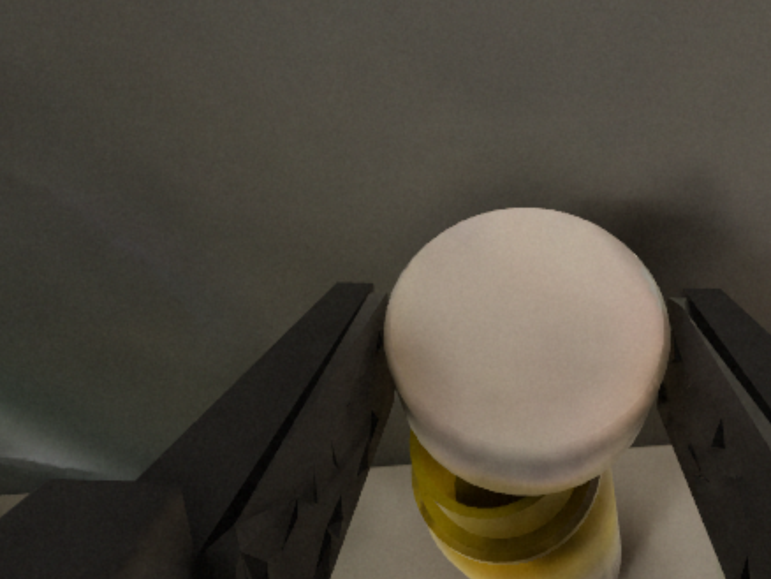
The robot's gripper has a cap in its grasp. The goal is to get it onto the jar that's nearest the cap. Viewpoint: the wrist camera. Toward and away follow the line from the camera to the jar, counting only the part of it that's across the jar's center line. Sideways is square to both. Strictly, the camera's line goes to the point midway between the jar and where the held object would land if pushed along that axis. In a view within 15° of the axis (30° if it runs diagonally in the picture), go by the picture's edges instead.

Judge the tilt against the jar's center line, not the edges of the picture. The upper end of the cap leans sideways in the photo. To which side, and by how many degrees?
Right, 7.5°
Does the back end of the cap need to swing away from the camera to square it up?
Yes
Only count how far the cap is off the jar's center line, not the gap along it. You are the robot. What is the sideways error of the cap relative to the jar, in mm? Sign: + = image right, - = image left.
+7.6 mm
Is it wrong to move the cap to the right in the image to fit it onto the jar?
Yes
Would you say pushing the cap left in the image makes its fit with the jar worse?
No
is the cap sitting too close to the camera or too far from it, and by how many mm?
too close to the camera, 3.2 mm
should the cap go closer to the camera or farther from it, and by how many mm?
farther from the camera, 3.2 mm
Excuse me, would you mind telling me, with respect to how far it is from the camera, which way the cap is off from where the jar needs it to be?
Too near the camera
